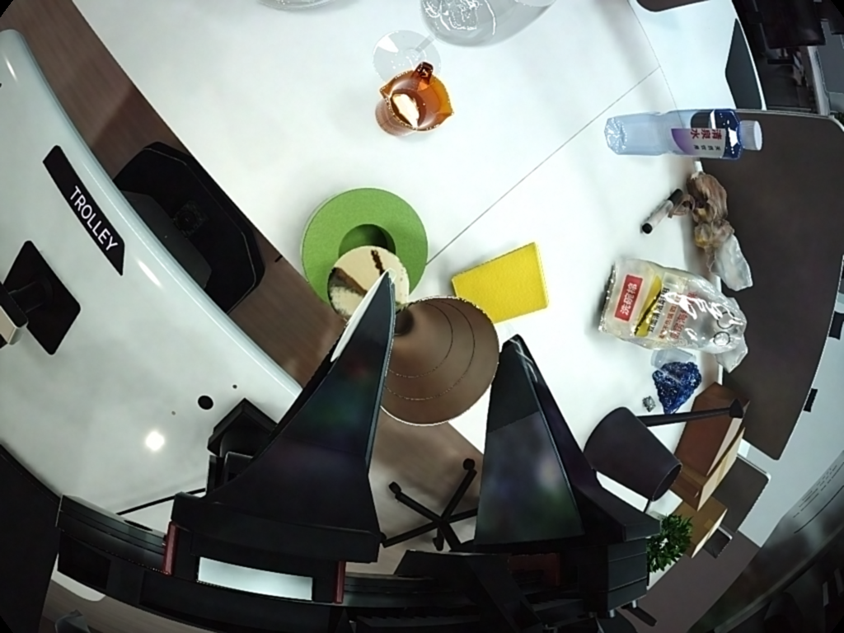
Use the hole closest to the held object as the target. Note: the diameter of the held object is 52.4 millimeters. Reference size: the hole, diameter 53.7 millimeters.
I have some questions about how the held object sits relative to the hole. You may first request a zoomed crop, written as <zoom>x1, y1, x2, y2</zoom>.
<zoom>200, 150, 460, 410</zoom>
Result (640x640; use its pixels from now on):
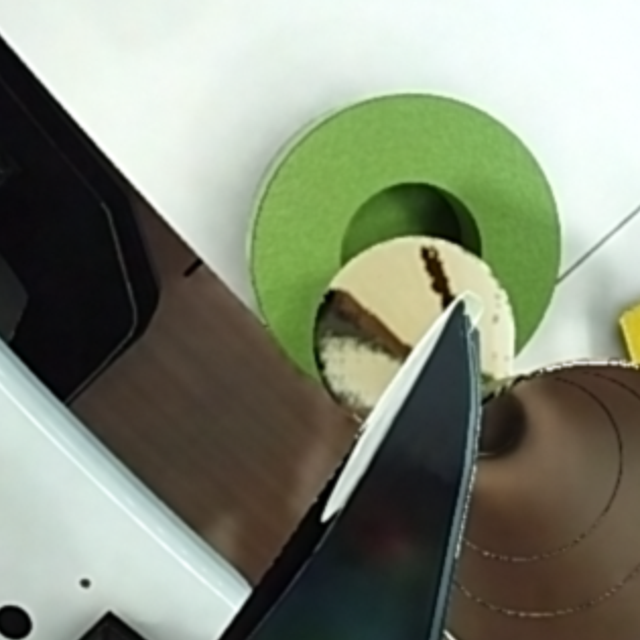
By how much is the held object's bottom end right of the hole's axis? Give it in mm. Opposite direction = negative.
-22.6
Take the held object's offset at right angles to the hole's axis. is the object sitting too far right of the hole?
no
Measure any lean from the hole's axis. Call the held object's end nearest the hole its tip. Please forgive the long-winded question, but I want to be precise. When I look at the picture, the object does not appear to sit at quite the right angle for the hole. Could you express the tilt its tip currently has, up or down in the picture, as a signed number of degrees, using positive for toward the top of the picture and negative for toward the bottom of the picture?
-3°
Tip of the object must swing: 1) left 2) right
1
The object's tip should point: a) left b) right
a
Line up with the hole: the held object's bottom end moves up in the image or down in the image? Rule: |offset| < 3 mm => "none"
up
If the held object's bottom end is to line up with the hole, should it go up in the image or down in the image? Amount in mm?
up, 5.1 mm
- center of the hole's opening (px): (412, 254)
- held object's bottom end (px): (415, 338)
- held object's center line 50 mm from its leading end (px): (456, 386)
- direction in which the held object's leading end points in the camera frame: [-0.31, -0.27, 0.91]
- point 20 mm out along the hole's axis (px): (425, 263)
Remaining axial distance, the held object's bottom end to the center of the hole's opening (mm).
Unclear from this far: probably 84 to 118 mm. A closer look would settle it.
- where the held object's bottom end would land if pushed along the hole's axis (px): (352, 273)
